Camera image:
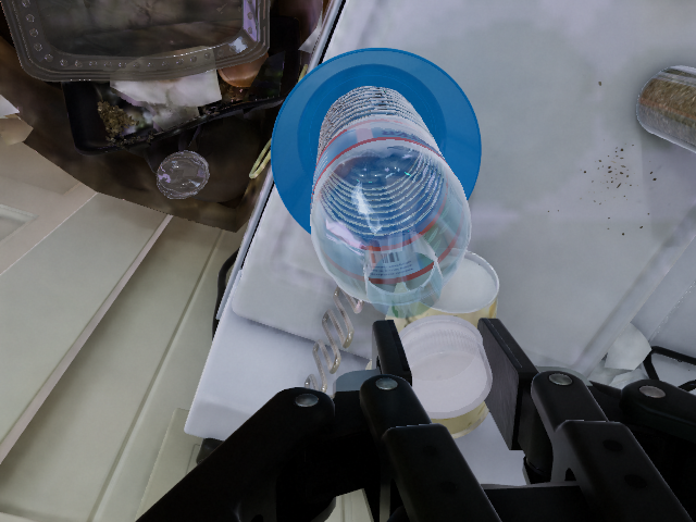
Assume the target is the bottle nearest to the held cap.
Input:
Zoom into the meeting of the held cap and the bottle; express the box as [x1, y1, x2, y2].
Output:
[260, 180, 530, 450]
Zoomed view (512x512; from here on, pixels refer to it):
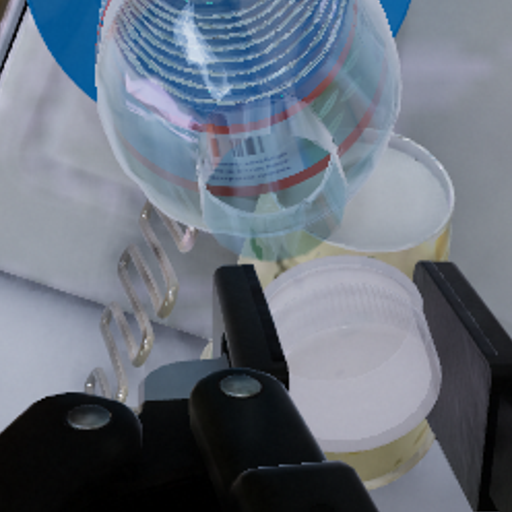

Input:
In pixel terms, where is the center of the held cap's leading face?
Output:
[335, 325]

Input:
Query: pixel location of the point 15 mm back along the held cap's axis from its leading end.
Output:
[352, 393]

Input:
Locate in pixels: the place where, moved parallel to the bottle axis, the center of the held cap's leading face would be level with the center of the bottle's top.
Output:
[320, 274]

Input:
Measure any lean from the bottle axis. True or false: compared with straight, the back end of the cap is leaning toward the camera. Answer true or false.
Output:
false

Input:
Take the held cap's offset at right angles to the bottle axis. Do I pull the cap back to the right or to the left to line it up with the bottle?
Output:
left

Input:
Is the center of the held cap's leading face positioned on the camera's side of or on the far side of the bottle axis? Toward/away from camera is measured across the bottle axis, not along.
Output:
far side

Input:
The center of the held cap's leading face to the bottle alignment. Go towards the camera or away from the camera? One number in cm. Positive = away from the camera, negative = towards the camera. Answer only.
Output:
-1.65
